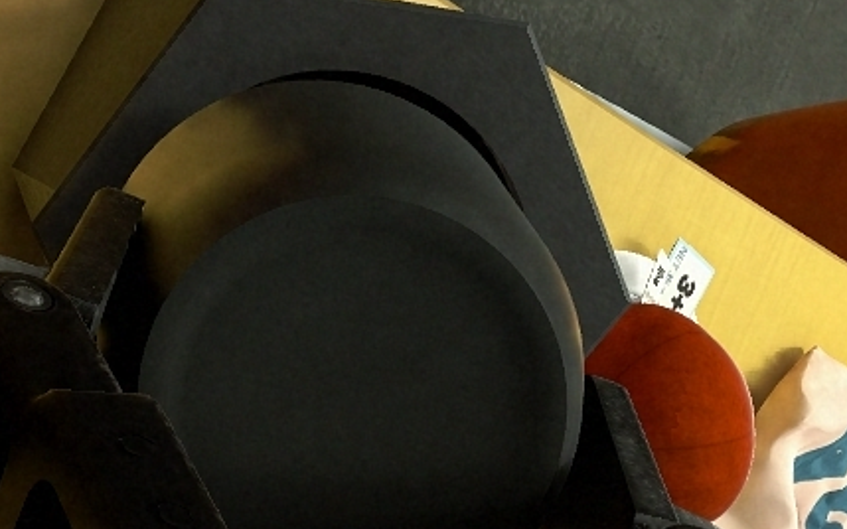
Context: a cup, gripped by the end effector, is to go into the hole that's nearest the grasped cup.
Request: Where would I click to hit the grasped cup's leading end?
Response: (319, 297)

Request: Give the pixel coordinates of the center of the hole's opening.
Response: (337, 265)

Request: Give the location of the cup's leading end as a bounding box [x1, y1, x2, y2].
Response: [97, 81, 532, 505]

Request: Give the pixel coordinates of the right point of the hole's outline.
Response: (533, 263)

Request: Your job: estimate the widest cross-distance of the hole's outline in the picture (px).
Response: 393

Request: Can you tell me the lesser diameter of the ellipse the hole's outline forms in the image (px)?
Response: 375

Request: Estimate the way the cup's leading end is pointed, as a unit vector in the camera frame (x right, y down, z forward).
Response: [-0.10, -0.12, 0.99]

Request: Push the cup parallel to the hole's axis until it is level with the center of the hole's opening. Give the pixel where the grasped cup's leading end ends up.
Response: (318, 263)

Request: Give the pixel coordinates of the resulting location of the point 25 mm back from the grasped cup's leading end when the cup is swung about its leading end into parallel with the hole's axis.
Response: (320, 337)

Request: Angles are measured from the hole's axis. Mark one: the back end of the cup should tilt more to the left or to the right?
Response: left

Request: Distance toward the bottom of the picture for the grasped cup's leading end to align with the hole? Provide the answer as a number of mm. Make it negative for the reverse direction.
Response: 1

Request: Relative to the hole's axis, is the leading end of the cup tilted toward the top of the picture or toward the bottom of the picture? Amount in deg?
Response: 3.8° down

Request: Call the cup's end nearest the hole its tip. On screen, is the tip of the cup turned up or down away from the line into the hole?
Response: down
